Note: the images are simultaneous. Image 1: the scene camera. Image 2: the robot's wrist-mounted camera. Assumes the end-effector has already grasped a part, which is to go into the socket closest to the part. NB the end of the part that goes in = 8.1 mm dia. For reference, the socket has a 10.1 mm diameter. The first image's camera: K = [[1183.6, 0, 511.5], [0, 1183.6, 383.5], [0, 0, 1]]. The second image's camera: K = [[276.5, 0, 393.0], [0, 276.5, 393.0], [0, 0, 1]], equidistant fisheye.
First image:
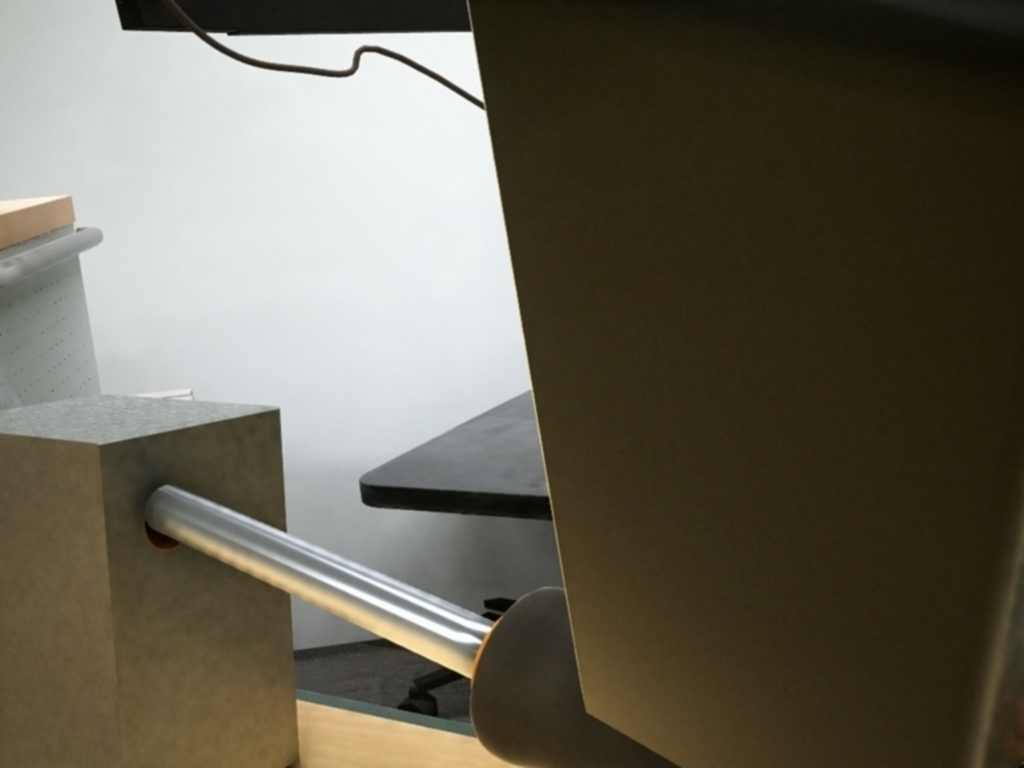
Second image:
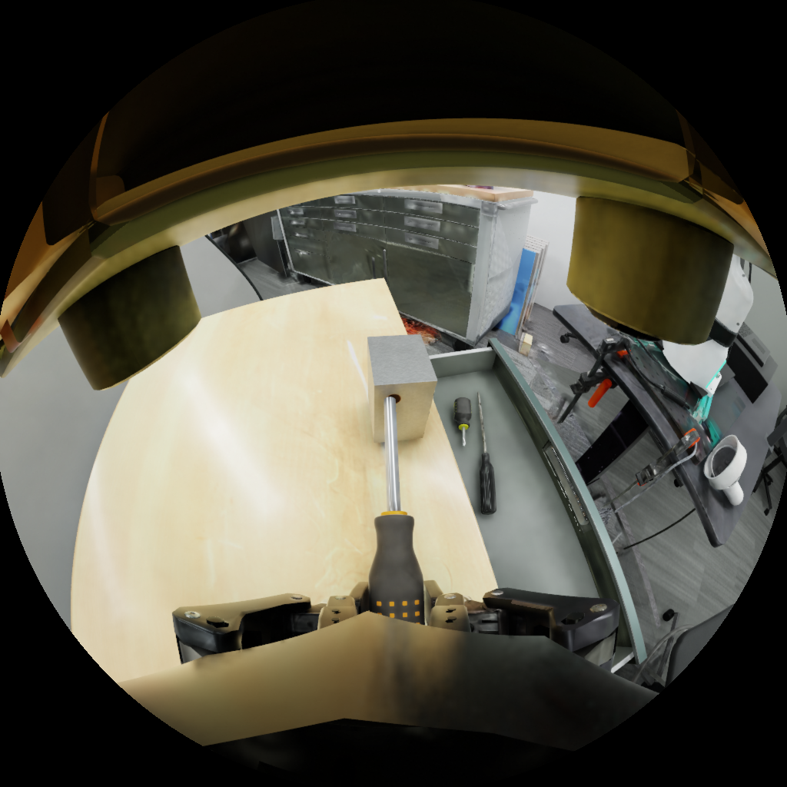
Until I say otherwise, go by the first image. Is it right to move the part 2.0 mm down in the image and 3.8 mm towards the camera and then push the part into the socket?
Not yet. That move goes the wrong way. Tilt the part's tail end 10° up in the image and 3° away from the camera, pivoting on its leading end. Move the part 2.0 mm down in the image and 3.8 mm away from the camera. Then guide it straight in.
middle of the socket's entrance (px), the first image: [168, 519]
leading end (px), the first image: [163, 507]
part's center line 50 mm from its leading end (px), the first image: [374, 600]
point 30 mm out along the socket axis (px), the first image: [299, 539]
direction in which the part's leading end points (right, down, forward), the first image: [-0.77, -0.20, 0.60]
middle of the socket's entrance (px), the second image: [393, 399]
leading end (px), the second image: [389, 399]
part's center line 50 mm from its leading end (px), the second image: [392, 472]
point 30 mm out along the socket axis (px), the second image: [400, 436]
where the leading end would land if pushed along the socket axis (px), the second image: [389, 396]
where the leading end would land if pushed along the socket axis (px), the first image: [153, 505]
